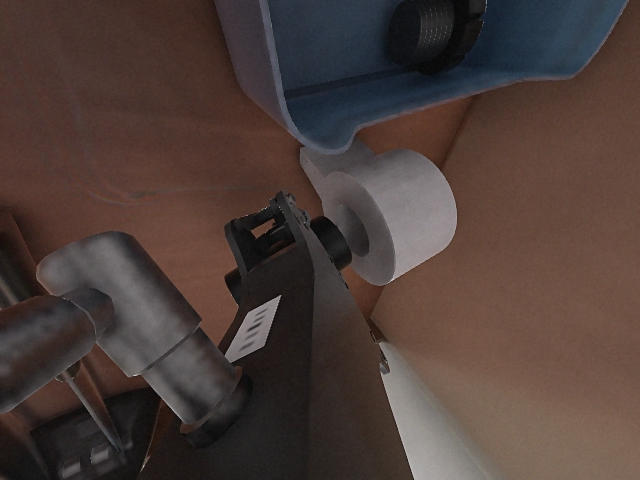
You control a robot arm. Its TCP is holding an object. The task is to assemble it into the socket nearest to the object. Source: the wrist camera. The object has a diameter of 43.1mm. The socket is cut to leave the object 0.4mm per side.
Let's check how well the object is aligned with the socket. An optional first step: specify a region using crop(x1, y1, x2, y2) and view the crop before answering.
crop(290, 190, 390, 290)
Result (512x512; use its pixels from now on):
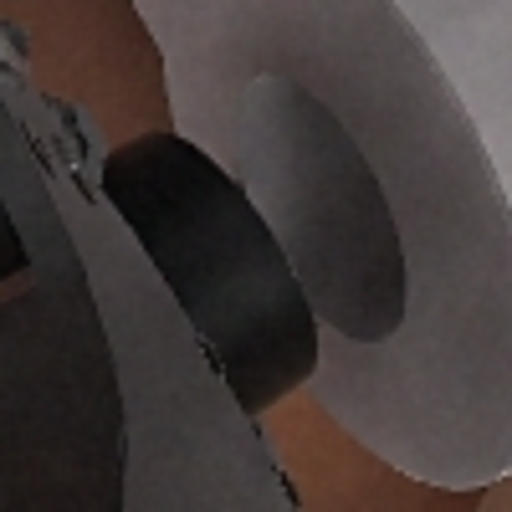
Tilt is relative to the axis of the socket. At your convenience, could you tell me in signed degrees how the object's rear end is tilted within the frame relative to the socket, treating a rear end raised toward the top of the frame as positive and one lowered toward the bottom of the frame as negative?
-7°
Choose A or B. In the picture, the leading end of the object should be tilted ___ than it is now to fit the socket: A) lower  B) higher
A
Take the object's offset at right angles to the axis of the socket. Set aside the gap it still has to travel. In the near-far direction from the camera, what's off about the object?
It's too near the camera.
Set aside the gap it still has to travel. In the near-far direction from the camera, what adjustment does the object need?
Move it farther from the camera.
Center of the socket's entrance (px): (313, 212)
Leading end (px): (221, 257)
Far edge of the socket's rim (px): (264, 236)
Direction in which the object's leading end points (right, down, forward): [0.80, -0.52, 0.30]
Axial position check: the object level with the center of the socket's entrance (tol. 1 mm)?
No
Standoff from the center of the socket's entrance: 0.0175 m
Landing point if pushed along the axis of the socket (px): (321, 208)
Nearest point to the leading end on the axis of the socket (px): (215, 259)
